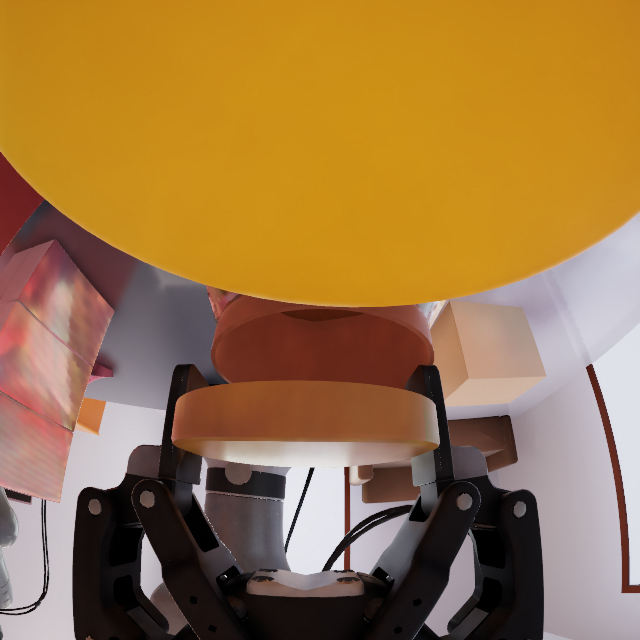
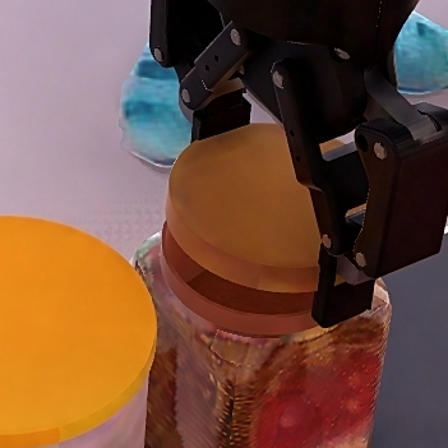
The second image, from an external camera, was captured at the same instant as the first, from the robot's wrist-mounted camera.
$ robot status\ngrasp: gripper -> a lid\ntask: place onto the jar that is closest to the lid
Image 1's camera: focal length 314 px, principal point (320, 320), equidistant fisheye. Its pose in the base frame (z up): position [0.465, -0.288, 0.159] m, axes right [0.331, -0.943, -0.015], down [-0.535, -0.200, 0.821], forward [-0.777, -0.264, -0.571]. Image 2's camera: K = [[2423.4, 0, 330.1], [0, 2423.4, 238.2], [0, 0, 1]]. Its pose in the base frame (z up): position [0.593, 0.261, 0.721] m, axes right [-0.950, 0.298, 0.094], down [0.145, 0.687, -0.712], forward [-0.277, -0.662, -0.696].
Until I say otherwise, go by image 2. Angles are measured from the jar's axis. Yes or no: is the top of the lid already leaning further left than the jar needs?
no

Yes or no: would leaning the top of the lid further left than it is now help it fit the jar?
yes

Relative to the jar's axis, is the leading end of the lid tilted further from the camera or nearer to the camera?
Nearer

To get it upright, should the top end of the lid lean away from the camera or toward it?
toward

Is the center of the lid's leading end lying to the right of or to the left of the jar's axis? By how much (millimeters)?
Right, 3.2 mm

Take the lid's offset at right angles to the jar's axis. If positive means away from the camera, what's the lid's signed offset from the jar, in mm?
-3.7 mm

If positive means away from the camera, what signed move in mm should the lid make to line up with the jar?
+3.7 mm

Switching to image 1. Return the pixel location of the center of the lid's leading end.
(305, 422)

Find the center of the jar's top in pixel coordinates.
(322, 372)

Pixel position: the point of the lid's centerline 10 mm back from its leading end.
(305, 454)

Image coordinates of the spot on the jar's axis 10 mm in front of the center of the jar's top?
(322, 401)

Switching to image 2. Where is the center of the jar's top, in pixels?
(264, 243)

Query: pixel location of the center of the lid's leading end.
(276, 216)

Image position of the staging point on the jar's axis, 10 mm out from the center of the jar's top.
(266, 223)

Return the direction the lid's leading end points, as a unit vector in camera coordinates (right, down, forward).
[-0.14, 0.75, 0.65]

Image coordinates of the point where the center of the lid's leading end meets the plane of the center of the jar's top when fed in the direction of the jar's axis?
(272, 251)

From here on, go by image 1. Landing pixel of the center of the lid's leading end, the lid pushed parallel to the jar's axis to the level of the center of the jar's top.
(307, 372)
